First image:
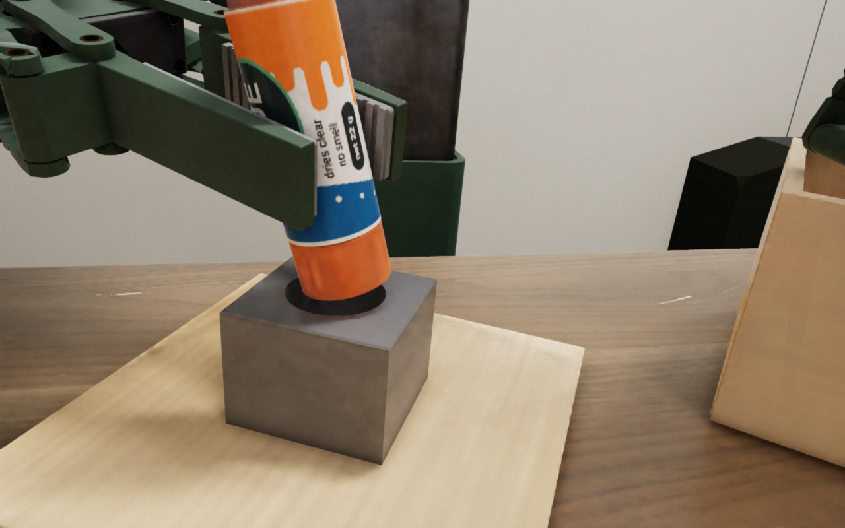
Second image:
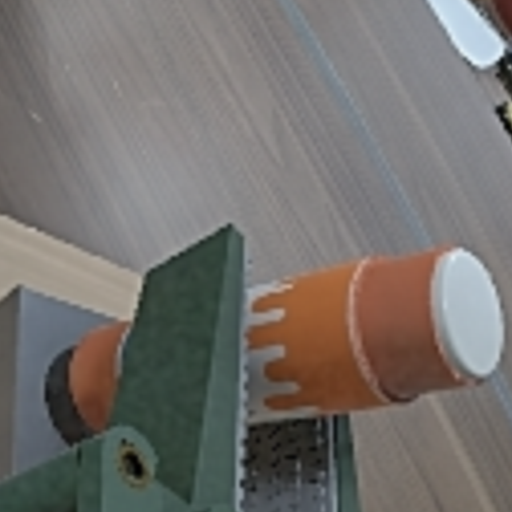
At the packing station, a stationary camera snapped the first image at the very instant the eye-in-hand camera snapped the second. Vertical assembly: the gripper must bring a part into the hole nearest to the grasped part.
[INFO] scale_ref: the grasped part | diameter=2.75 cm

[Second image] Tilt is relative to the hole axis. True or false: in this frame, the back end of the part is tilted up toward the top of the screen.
False
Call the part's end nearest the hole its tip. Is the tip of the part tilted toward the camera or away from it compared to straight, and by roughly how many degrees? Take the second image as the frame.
Away from the camera, 4°
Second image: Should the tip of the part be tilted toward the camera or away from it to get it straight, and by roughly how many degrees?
Toward the camera, 4°
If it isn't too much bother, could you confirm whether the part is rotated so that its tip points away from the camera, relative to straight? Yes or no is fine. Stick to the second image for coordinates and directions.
Yes
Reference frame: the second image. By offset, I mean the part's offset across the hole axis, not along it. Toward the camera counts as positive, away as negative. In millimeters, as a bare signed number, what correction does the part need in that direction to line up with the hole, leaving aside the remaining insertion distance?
3.0
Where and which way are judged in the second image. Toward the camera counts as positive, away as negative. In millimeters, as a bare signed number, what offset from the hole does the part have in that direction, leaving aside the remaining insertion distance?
-3.0
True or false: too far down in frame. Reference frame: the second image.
False
